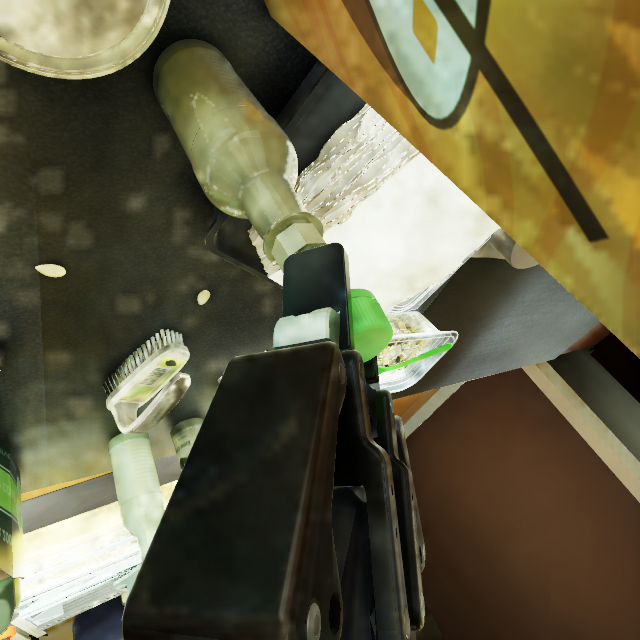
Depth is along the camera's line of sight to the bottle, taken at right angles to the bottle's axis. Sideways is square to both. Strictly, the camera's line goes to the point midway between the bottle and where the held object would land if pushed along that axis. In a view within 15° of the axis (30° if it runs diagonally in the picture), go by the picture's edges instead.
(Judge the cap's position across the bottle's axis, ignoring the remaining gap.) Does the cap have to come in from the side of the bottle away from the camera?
Yes
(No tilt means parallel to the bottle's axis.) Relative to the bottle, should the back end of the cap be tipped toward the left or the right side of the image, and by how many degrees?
Toward the right side, 6 degrees
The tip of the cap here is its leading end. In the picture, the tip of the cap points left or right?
right
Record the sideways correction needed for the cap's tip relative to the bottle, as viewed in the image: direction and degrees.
Left, 6°
